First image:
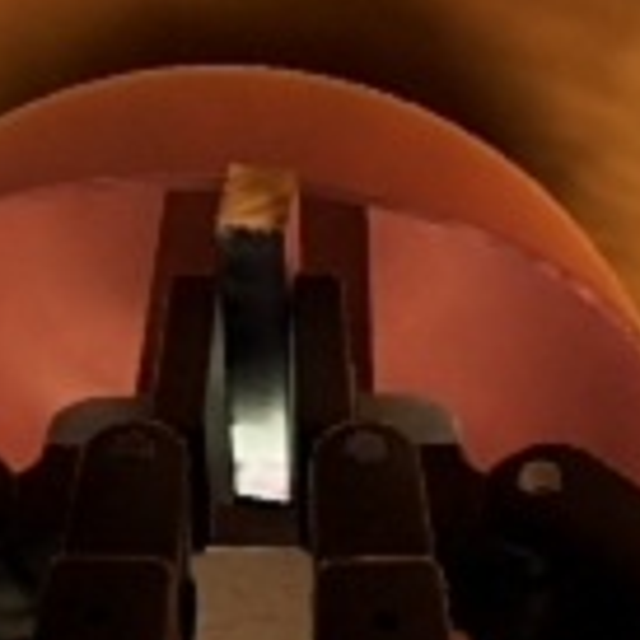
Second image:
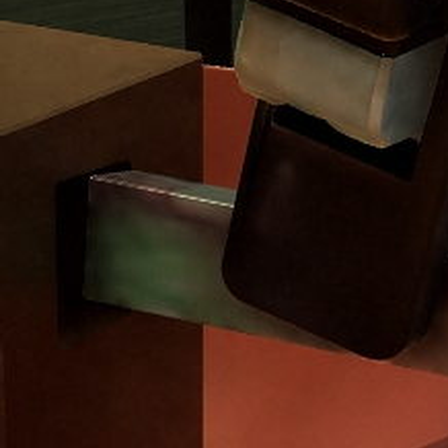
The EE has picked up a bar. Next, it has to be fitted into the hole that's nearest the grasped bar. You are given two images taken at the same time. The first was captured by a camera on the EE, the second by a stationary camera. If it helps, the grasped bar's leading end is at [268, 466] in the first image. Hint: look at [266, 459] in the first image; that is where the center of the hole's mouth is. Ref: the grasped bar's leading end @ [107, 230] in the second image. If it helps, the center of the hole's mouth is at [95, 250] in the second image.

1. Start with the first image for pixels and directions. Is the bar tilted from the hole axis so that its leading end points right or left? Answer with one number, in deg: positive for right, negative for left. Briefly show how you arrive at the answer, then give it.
Leading end at [268, 466]
50 mm back along its center line: [259, 238]
If it were straight, that would be at [253, 242]
The difference has a component of 5.6 px right
At about 7.51 px/mm, that's 5.6 / 7.51 = 0.7 mm
Its back end leans asin(0.7 / 50) = 1° that way, so its leading end points left
So: -1
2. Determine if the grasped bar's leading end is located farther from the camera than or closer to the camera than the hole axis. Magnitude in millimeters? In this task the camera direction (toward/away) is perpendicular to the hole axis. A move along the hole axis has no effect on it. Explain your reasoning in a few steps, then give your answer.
The first image: leading end at [268, 466], hole at [266, 459]
The second image: leading end at [107, 230], hole at [95, 250]
Let g be the gap along the axis, d the offset away from the first image's camera, and s the offset to the right in the first image
s ≈ 0.2 mm
In the first image it looks -1.2 mm out along the axis: 0.6 g + 0.8 d = -1.2
In the second image it looks -2.5 mm across the axis (down is positive): 0.88 d + 0.47 s = -2.5
Solving: g = 1.9 mm, d = -2.9 mm
So: 2.9 mm closer
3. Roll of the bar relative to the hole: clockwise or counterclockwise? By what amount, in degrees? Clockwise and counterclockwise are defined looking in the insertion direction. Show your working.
Across its leading end, its midline runs from [240, 463] to [297, 469]
Matched to the hole, that would run from [239, 465] to [297, 466]
So it's rolled about 6° clockwise
So: 6° clockwise
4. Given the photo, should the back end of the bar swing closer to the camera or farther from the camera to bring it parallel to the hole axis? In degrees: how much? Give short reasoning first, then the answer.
Leading end at [268, 466]
50 mm back along its center line: [259, 238]
If it were straight, that would be at [253, 242]
The difference has a component of 3.5 px farther from the camera
At about 5.09 px/mm, that's 3.5 / 5.09 = 0.7 mm
Its back end leans asin(0.7 / 50) = 1° that way, so its leading end points closer to the camera
So: 1° closer
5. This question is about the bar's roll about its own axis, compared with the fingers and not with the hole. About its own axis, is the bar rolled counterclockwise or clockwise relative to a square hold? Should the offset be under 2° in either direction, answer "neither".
Clockwise
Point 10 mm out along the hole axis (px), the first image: [264, 421]
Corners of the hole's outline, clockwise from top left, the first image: [224, 412], [313, 413], [312, 507], [217, 507]
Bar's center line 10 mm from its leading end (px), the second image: [185, 247]
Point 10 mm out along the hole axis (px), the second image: [173, 266]
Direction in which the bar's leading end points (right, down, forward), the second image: [-0.93, -0.19, 0.32]
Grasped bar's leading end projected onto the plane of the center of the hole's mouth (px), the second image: [92, 227]
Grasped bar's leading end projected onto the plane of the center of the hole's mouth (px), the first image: [269, 473]
